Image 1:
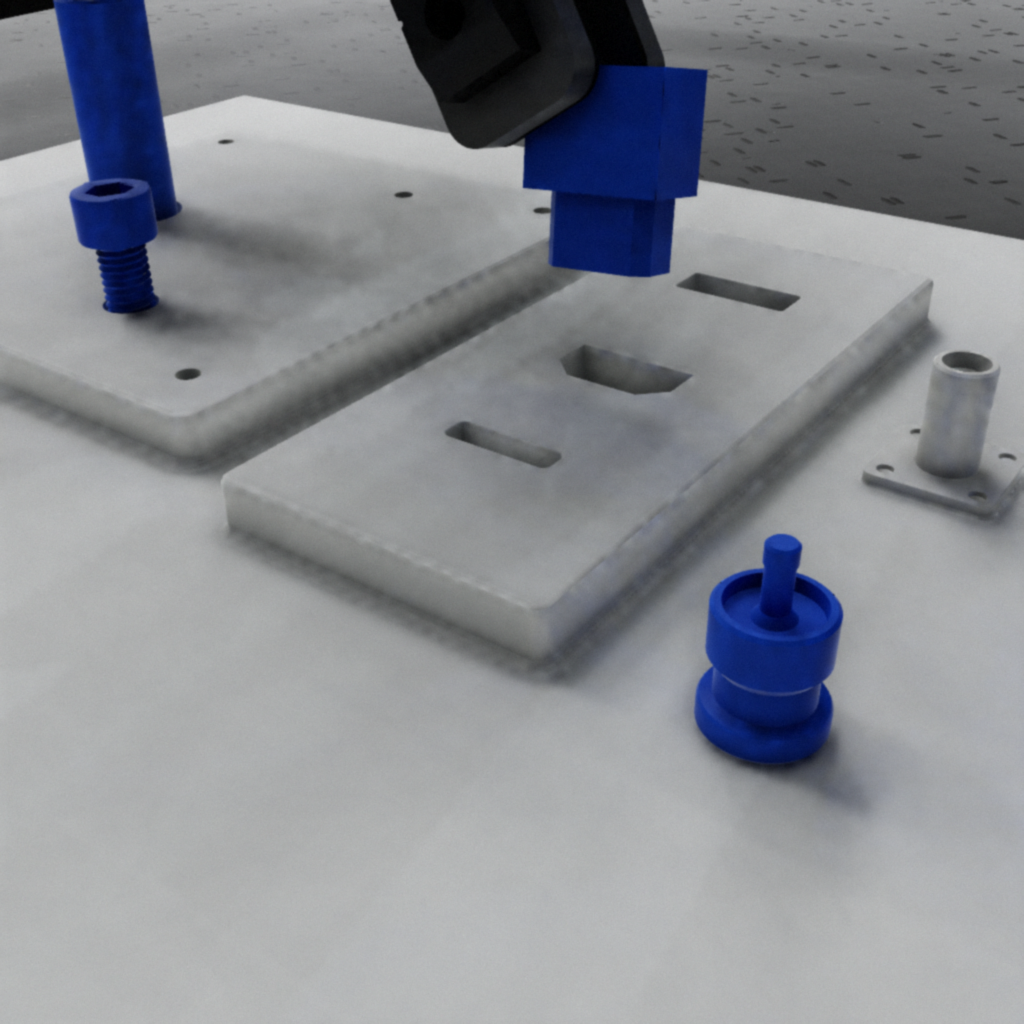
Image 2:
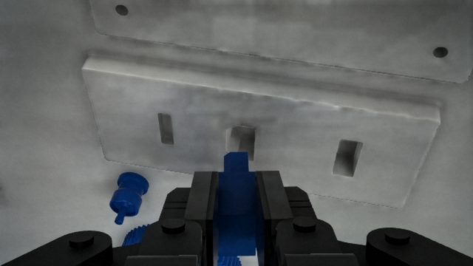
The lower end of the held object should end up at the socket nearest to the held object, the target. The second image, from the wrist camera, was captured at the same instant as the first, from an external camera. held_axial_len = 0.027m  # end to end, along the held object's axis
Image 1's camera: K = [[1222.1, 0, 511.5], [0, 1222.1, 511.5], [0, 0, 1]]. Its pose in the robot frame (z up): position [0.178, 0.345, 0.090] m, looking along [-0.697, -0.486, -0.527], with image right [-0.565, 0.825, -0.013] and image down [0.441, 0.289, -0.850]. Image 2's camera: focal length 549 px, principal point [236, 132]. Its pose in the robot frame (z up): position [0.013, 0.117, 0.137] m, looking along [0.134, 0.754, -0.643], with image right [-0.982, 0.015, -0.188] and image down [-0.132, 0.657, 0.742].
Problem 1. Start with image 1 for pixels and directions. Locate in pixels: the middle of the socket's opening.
[619, 370]
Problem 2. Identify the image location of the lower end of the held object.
[604, 268]
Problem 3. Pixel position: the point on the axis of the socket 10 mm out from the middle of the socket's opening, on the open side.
[622, 305]
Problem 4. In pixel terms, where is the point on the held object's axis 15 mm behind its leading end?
[611, 157]
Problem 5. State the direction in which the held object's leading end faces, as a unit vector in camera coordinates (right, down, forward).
[-0.04, 0.94, 0.33]
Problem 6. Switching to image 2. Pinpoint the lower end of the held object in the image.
[235, 169]
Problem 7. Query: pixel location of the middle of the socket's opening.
[240, 143]
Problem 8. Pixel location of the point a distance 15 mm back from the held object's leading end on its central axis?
[236, 205]
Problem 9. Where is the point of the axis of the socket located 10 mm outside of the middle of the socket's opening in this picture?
[235, 165]
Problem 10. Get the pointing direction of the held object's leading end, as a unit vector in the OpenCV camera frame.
[-0.02, -0.70, 0.72]
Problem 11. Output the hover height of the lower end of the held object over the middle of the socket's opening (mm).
14.4
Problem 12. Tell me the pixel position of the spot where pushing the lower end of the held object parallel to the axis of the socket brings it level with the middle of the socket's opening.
[243, 136]
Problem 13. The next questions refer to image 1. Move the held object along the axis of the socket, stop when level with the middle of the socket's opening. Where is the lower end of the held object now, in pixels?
[601, 362]
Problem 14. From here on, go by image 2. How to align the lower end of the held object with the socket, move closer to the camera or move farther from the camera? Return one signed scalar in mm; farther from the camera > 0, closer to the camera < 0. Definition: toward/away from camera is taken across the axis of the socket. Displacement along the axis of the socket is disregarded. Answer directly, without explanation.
+3.7
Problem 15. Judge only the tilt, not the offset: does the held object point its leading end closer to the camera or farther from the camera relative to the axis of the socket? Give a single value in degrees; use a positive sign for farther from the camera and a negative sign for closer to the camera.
+7
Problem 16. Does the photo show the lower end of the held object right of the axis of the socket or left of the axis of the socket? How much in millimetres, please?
0.4 mm right
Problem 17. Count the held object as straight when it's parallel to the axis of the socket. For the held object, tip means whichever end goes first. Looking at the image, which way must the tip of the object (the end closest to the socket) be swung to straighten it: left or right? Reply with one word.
right
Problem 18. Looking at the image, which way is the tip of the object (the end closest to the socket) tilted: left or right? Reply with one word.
left
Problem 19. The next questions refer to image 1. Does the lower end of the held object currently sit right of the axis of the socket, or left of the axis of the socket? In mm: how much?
2.6 mm left
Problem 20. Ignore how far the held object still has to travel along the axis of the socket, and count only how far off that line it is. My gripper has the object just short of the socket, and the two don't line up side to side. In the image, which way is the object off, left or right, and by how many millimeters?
Left, 2.6 mm
